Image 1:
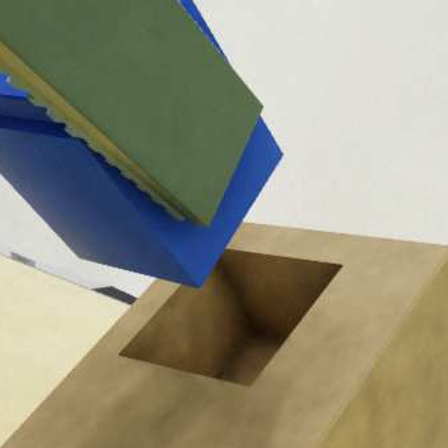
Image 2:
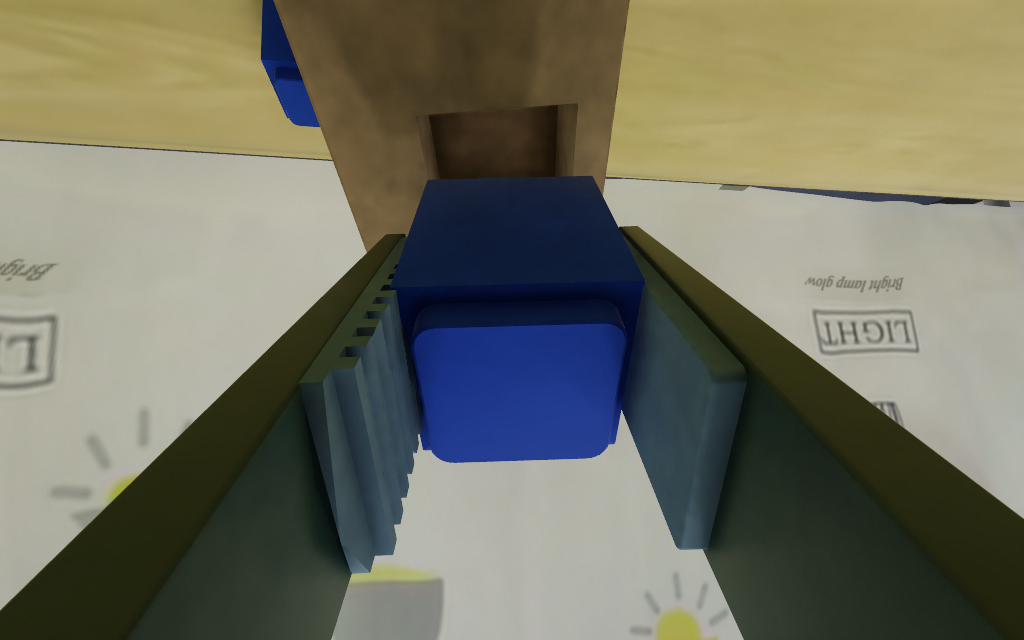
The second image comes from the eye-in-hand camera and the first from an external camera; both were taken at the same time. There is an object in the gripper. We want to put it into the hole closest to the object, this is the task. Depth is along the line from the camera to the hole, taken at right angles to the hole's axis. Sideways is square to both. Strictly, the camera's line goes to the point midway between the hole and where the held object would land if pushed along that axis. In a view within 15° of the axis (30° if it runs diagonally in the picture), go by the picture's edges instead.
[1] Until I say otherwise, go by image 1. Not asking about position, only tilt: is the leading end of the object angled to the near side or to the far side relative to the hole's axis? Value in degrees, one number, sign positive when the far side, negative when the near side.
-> 10
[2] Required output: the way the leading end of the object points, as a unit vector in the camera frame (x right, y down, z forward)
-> [0.36, 0.55, 0.75]
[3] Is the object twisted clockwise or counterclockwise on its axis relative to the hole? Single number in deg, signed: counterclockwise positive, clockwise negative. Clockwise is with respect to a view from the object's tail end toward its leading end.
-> -2
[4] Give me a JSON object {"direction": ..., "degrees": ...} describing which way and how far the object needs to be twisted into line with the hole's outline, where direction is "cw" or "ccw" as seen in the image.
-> {"direction": "ccw", "degrees": 2}
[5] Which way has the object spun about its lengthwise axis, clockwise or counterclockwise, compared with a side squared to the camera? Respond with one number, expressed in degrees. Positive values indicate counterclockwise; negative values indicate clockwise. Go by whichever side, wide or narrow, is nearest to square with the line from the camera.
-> 30
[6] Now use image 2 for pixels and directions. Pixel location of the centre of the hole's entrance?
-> [501, 181]
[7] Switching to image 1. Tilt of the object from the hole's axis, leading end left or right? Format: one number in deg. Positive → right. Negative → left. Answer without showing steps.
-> 9
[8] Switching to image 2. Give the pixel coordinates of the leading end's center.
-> [511, 251]
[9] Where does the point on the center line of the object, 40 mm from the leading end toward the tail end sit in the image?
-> [519, 384]
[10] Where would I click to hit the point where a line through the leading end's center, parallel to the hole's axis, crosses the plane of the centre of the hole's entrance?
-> [502, 181]
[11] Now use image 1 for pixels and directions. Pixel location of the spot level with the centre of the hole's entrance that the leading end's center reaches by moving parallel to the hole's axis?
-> [230, 309]
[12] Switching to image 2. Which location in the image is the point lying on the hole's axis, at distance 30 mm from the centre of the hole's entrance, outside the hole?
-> [512, 262]
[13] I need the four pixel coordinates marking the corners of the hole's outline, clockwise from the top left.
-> [415, 115], [578, 103], [568, 232], [440, 243]
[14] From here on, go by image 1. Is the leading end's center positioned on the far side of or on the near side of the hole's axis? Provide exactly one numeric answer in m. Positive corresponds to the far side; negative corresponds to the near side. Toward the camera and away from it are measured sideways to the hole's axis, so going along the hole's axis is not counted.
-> 0.0002
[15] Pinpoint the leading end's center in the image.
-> [180, 207]
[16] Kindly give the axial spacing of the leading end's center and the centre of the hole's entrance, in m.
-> 0.0267 m
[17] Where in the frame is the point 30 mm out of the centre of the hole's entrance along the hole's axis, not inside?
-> [174, 194]
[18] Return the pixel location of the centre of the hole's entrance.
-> [230, 310]
